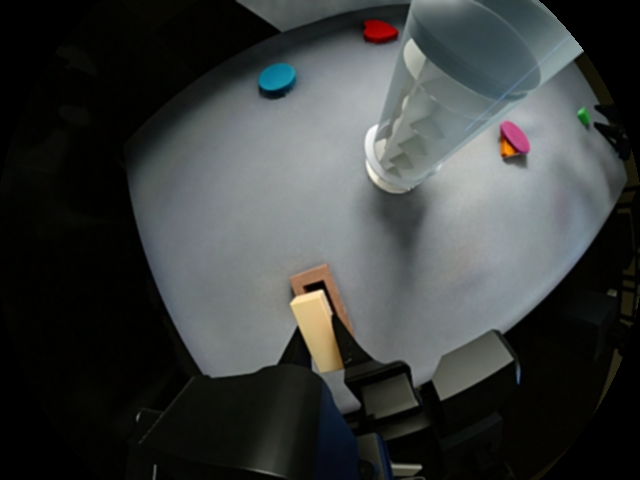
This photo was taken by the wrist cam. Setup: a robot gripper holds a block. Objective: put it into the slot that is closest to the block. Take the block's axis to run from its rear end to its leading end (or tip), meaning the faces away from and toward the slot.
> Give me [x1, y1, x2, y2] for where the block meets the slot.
[280, 240, 420, 380]
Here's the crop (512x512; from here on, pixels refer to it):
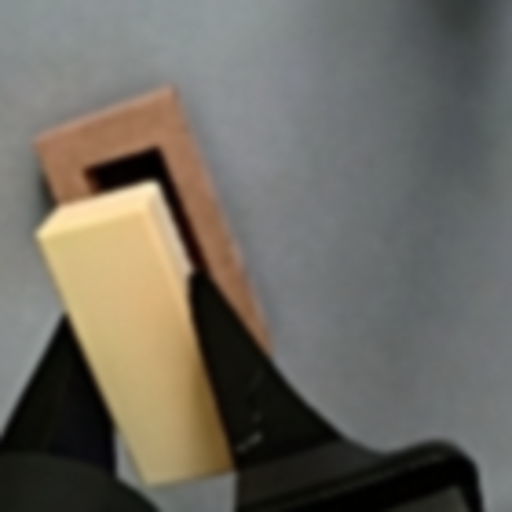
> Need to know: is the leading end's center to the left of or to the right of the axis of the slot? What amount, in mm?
right, 4.8 mm
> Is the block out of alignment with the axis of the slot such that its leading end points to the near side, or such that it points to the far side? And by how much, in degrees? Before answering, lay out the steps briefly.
Leading end at (157, 318)
20 mm back along its center line: (148, 355)
If it were straight, that would be at (148, 358)
The difference has a component of 3.1 px to the near side
At about 4.6 px/mm, that's 3.1 / 4.6 = 0.7 mm
Its rear end leans asin(0.7 / 20) = 2° that way, so its leading end points to the far side
Answer: far side, 2°
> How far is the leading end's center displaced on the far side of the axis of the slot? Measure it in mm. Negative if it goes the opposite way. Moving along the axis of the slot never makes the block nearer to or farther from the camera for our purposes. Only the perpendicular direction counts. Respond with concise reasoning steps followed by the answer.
Leading end at (157, 318), slot at (157, 247)
Gap along the axis ≈ 82.9 mm
Pushed straight in, it lands at (182, 214)
Its miss has a component of 38.5 px to the near side
Scale that way ≈ 3.03 px/mm
Offset = 38.5 / 3.03 = 12.7 mm
Answer: -12.7
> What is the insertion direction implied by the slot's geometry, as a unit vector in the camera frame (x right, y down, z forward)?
[0.10, -0.02, 0.99]
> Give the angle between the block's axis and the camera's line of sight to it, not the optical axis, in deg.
22°
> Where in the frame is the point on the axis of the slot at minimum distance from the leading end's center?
(122, 363)
